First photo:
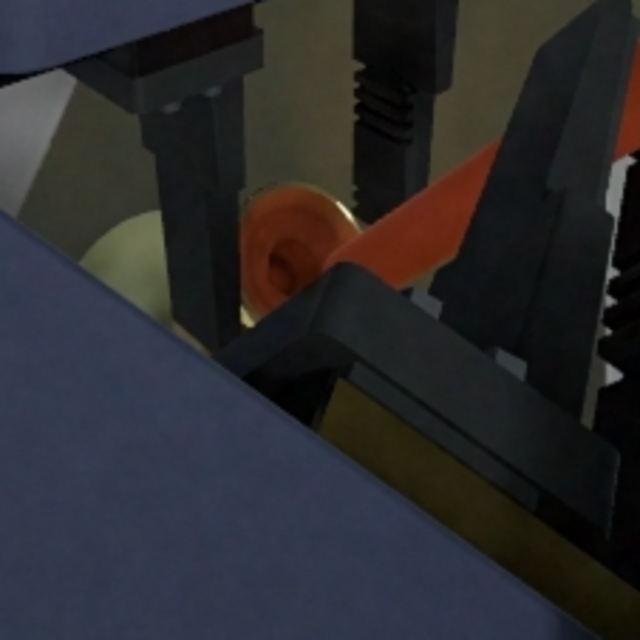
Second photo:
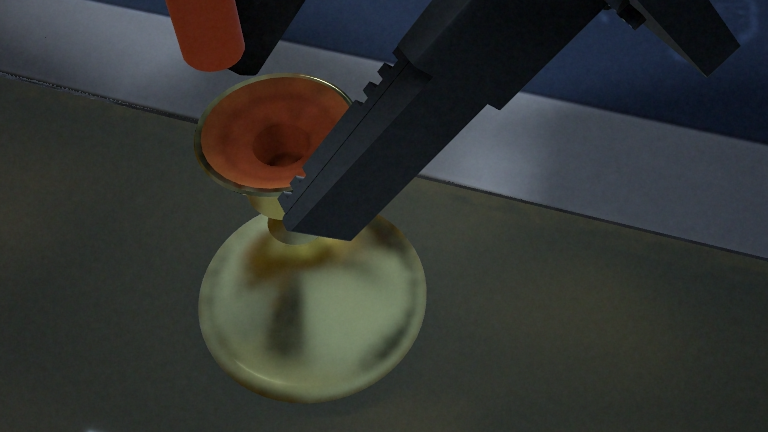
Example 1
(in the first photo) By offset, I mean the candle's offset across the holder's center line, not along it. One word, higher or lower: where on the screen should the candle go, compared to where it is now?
higher
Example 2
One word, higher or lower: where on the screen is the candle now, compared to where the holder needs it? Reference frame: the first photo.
lower
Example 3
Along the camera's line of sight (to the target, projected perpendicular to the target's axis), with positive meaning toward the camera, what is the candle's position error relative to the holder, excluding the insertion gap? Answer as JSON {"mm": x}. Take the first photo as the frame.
{"mm": 5.4}
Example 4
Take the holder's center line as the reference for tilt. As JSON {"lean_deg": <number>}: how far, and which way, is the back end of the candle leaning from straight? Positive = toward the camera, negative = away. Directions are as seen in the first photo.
{"lean_deg": 2}
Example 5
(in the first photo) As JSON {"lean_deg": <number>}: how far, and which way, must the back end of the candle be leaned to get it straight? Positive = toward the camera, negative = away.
{"lean_deg": -2}
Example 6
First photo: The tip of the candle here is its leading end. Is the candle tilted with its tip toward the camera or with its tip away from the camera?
It's tilted 2° with its tip away from the camera.
